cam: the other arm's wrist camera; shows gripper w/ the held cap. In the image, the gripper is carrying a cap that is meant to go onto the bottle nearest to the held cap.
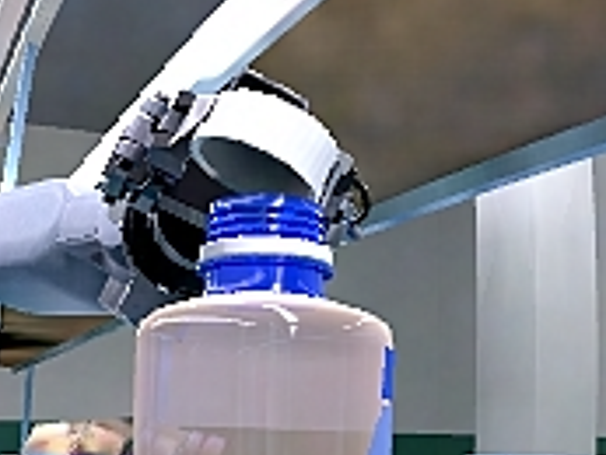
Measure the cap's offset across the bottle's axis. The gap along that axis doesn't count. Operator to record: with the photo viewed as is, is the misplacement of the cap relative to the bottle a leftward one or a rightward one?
Leftward

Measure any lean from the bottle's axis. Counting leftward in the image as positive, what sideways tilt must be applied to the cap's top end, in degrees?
23.2°

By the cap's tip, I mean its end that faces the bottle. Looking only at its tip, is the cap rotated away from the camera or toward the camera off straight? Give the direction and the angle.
Toward the camera, 5.6°

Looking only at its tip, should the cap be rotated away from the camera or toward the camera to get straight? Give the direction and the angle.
Away from the camera, 5.6°

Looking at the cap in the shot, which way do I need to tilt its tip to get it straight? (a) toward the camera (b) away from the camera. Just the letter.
b
